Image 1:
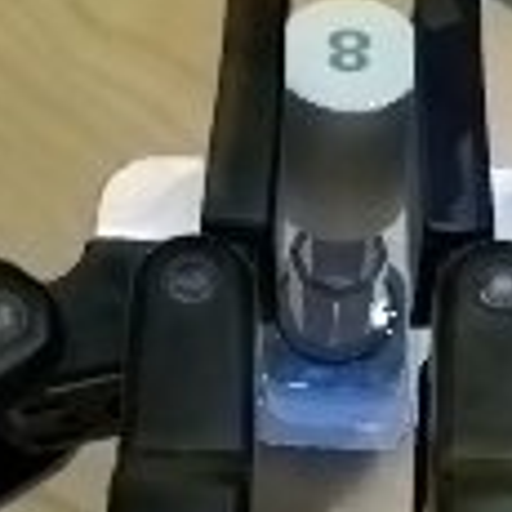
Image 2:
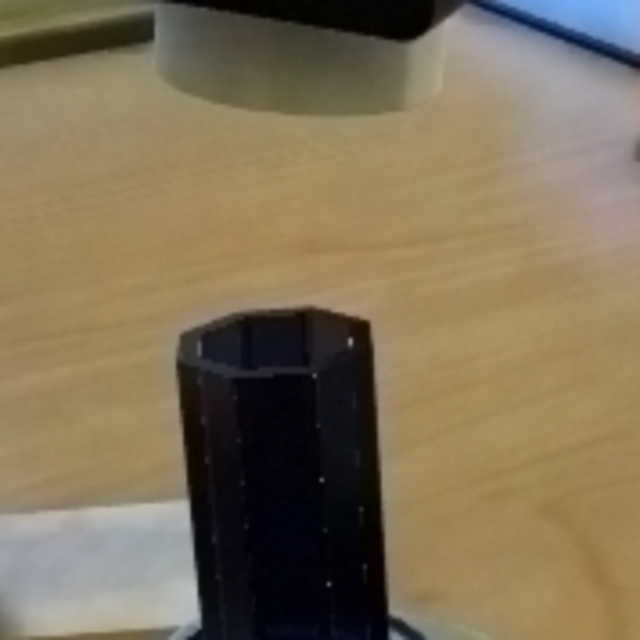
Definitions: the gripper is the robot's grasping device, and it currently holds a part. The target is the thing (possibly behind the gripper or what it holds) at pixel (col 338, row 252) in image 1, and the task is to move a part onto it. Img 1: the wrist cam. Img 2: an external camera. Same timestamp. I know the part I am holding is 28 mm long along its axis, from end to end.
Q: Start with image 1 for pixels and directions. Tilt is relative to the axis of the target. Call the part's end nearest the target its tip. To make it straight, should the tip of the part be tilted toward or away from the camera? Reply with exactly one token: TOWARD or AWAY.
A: AWAY
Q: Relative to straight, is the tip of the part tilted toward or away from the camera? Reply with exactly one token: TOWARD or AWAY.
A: TOWARD
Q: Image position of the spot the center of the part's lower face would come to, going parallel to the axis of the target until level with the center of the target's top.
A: (337, 234)
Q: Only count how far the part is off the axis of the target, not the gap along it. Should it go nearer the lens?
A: Yes
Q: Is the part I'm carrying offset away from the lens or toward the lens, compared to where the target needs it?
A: It's offset away from the lens.
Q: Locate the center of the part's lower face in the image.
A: (340, 184)
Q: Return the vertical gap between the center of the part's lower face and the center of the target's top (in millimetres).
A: 17 mm
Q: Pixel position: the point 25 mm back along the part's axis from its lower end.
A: (349, 64)
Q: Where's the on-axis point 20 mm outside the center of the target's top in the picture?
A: (342, 195)
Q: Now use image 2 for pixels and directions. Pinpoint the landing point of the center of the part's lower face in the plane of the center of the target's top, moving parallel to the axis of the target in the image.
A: (314, 342)
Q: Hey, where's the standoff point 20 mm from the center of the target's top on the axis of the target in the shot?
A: (251, 37)
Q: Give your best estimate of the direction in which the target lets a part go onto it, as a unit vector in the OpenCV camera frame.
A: [0.09, 0.95, 0.31]
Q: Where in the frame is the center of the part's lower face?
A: (296, 77)
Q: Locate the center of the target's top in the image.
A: (275, 340)
